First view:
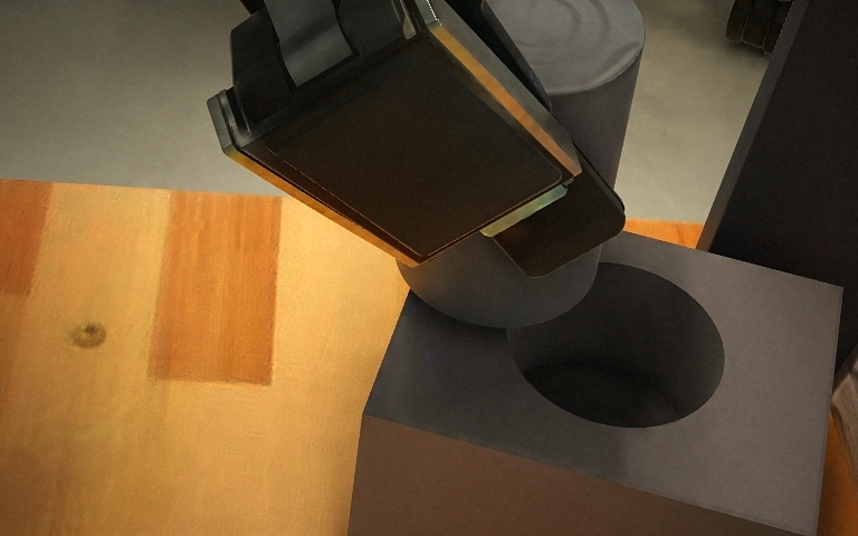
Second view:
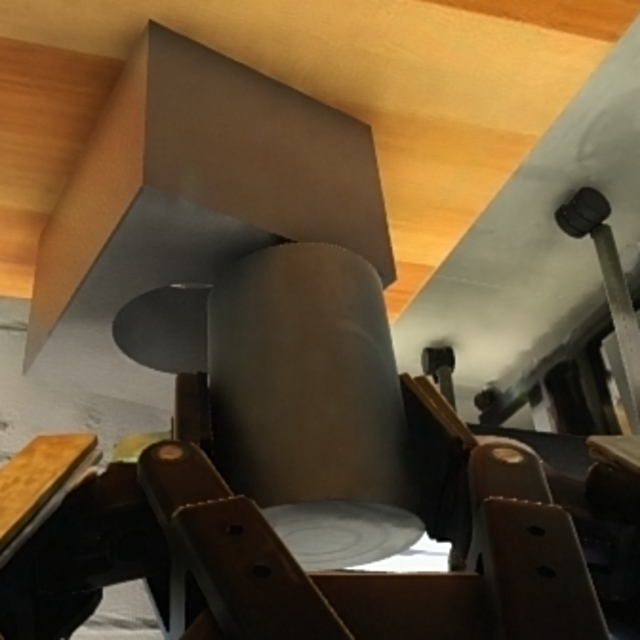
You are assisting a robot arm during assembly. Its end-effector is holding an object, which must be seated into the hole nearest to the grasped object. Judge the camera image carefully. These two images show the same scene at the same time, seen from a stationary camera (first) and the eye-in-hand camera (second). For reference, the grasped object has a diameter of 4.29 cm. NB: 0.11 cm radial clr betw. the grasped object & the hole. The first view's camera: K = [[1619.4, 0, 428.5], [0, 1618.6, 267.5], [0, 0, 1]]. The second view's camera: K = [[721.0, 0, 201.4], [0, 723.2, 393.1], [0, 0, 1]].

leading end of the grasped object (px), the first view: [495, 252]
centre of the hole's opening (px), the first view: [615, 341]
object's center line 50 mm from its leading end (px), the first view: [522, 66]
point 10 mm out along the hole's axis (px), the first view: [625, 307]
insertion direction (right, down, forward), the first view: [-0.11, 0.69, 0.71]
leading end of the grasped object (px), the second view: [293, 301]
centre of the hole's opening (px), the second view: [194, 334]
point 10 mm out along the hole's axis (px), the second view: [194, 365]
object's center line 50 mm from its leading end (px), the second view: [312, 489]
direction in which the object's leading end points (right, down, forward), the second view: [-0.01, -0.86, 0.51]
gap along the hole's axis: 0.0034 m
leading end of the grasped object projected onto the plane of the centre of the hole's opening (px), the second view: [292, 290]
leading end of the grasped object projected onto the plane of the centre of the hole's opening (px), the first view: [493, 264]
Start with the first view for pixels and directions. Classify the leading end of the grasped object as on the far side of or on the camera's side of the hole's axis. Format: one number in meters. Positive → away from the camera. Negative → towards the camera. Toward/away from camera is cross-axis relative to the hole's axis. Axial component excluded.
0.0134
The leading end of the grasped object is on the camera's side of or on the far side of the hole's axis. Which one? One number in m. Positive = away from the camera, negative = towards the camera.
0.0134
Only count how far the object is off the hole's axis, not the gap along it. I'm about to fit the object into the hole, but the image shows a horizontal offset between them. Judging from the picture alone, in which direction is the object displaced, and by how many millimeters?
Left, 28.4 mm.
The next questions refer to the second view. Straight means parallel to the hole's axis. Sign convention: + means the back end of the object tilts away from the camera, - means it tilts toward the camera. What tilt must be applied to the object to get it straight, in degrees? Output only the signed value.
+2
